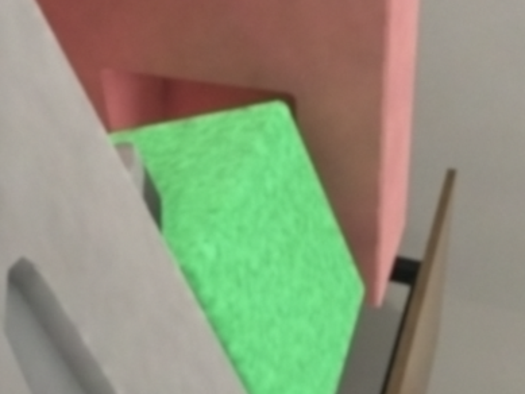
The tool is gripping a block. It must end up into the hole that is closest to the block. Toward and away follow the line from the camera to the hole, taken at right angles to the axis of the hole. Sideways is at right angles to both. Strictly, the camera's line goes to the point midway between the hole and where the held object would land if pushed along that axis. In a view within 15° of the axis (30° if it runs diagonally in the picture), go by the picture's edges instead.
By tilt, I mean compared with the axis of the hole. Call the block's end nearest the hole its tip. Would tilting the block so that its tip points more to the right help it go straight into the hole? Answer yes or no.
yes

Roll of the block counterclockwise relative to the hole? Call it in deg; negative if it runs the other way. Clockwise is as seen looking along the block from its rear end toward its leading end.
19

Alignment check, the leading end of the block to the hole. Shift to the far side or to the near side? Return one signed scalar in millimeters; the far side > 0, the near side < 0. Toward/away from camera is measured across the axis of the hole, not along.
11

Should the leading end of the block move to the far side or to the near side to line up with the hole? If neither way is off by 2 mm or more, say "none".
far side

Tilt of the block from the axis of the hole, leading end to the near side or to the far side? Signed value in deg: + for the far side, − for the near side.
1
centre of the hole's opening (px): [201, 166]
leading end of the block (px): [225, 209]
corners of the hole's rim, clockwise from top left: [99, 67], [295, 93], [301, 262], [129, 222]
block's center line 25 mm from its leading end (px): [188, 277]
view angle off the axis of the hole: 44°
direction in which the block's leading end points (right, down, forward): [0.40, -0.52, 0.75]
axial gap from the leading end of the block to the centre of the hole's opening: 20 mm
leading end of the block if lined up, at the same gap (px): [171, 210]
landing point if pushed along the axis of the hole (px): [252, 164]
